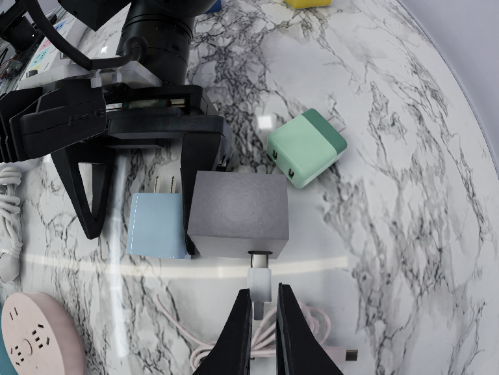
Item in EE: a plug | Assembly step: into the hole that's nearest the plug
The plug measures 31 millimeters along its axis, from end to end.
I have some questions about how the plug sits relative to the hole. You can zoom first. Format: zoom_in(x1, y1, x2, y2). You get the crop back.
zoom_in(200, 200, 320, 320)
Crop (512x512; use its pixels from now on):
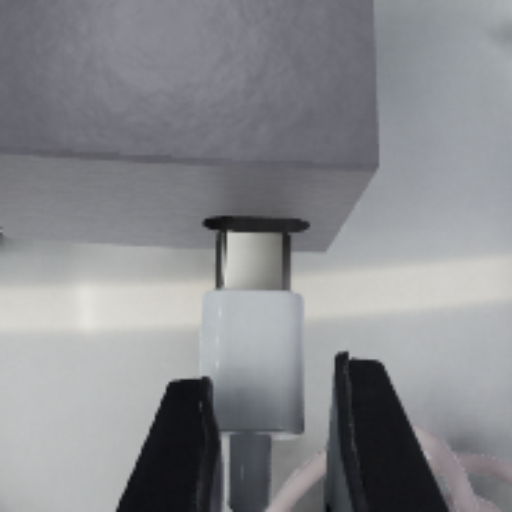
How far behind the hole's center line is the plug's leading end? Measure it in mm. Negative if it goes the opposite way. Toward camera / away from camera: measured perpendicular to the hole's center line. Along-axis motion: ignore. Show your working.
Leading end at (253, 234), hole at (256, 225)
Gap along the axis ≈ 0.9 mm
Pushed straight in, it lands at (254, 226)
Its miss has a component of 1.6 px away from the viewer
Scale that way ≈ 2.23 px/mm
Offset = 1.6 / 2.23 = 0.7 mm
=> +0.7
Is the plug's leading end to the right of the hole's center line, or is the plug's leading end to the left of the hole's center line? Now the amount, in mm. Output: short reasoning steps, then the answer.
Leading end at (253, 234), hole at (256, 225)
Gap along the axis ≈ 0.9 mm
Pushed straight in, it lands at (254, 226)
Its miss has a component of 2.1 px to the left
Scale that way ≈ 9.09 px/mm
Offset = 2.1 / 9.09 = 0.2 mm
=> 0.2 mm left
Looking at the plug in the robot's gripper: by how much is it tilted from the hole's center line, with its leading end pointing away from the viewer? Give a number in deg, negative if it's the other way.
+6
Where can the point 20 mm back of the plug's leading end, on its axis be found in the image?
(250, 412)
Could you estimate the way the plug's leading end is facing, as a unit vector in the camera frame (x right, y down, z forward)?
[0.03, -0.81, 0.59]
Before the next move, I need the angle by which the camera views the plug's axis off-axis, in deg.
70
